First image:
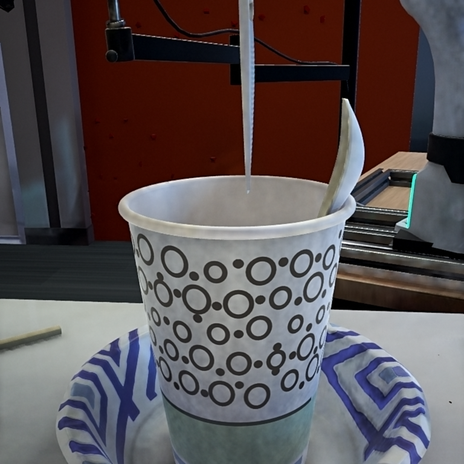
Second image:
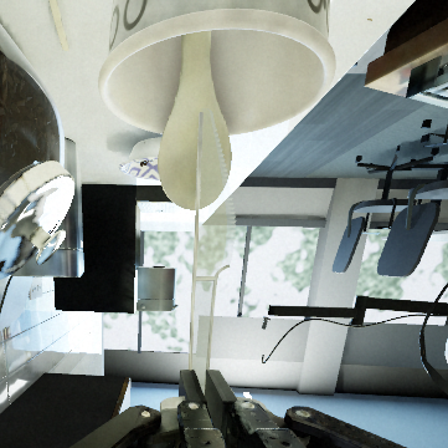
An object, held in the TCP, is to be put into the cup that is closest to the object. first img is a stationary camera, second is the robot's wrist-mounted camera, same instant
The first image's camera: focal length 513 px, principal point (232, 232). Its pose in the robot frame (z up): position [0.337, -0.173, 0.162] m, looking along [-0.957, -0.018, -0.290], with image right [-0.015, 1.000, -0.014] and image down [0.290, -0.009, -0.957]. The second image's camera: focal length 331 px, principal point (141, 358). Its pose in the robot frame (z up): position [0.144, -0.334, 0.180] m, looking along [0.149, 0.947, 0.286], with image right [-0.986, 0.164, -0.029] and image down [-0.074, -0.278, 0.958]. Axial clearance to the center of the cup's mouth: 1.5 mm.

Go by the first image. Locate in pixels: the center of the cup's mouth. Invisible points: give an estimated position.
(235, 196)
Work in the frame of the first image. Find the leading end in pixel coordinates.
(248, 192)
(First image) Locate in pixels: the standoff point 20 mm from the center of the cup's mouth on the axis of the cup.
(235, 144)
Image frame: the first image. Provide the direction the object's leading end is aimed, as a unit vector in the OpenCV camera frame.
[0.03, 0.96, 0.27]
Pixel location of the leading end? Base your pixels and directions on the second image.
(207, 108)
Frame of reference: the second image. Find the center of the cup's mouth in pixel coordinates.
(208, 98)
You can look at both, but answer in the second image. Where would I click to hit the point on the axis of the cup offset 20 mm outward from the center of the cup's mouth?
(204, 155)
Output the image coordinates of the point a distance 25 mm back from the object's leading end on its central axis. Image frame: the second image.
(203, 175)
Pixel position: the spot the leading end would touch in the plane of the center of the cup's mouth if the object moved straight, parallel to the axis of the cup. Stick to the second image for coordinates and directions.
(207, 103)
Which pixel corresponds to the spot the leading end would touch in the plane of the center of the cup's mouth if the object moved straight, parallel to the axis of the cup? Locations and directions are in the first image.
(248, 196)
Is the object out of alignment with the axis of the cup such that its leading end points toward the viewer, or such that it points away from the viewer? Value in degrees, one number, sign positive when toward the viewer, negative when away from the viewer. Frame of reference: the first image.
1
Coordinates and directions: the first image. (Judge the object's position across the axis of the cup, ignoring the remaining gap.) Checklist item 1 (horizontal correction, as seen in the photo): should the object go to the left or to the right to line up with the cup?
Left
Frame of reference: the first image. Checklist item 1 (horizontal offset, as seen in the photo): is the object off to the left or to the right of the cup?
Right
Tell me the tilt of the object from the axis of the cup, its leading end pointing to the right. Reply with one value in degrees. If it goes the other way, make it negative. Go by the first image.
1
